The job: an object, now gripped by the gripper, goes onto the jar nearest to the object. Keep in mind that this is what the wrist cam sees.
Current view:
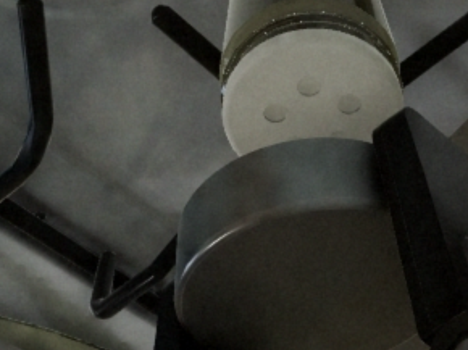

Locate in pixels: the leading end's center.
(309, 229)
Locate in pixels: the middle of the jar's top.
(313, 118)
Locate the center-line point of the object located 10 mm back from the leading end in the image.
(317, 281)
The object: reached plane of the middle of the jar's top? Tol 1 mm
no
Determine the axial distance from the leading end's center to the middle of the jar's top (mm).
31.8 mm
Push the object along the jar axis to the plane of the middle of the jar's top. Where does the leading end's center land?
(302, 120)
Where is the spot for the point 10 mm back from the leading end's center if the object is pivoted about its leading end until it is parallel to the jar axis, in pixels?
(312, 276)
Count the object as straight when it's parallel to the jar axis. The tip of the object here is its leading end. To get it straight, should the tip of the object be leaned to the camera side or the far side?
Lean it 8° to the far side.
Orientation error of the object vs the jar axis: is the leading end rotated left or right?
left
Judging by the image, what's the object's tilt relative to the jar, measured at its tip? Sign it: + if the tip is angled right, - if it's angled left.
-4°
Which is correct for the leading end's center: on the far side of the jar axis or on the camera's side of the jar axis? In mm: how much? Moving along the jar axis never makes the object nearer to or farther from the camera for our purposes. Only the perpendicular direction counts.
far side, 0.4 mm
